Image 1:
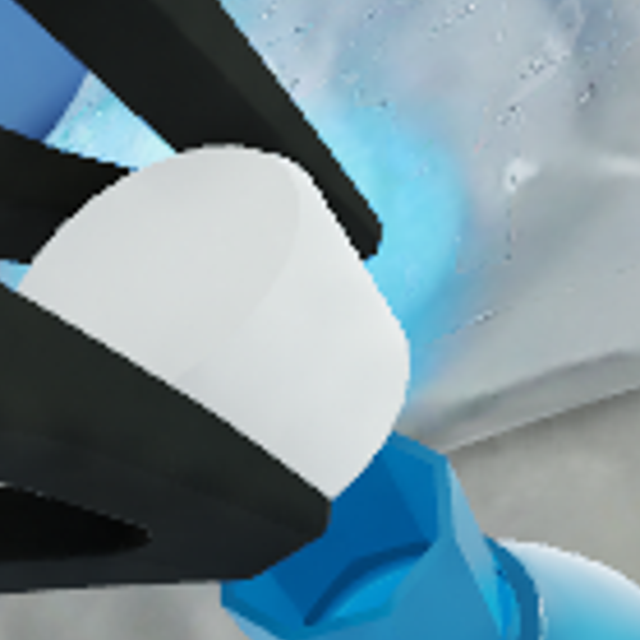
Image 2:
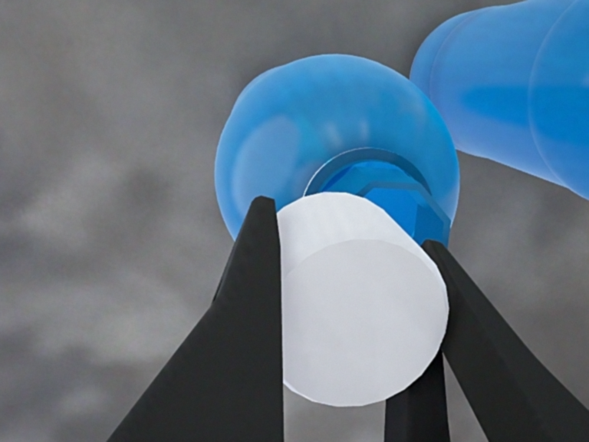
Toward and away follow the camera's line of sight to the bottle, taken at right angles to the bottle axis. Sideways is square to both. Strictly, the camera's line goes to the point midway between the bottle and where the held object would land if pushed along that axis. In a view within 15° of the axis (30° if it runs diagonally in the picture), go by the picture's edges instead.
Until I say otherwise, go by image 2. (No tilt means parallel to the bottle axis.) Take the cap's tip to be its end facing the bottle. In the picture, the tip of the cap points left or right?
left
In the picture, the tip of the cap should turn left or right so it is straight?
right
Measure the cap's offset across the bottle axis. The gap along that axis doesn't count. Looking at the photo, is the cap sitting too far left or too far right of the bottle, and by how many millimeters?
Too far left, 13.0 mm
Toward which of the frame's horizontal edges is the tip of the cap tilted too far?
Toward the top edge
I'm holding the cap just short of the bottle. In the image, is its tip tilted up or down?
Up
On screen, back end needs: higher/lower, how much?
Higher, 4°
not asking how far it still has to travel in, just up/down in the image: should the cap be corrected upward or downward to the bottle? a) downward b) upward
b
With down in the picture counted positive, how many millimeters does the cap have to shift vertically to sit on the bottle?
-4.0 mm
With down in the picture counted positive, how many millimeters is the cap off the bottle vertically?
4.0 mm
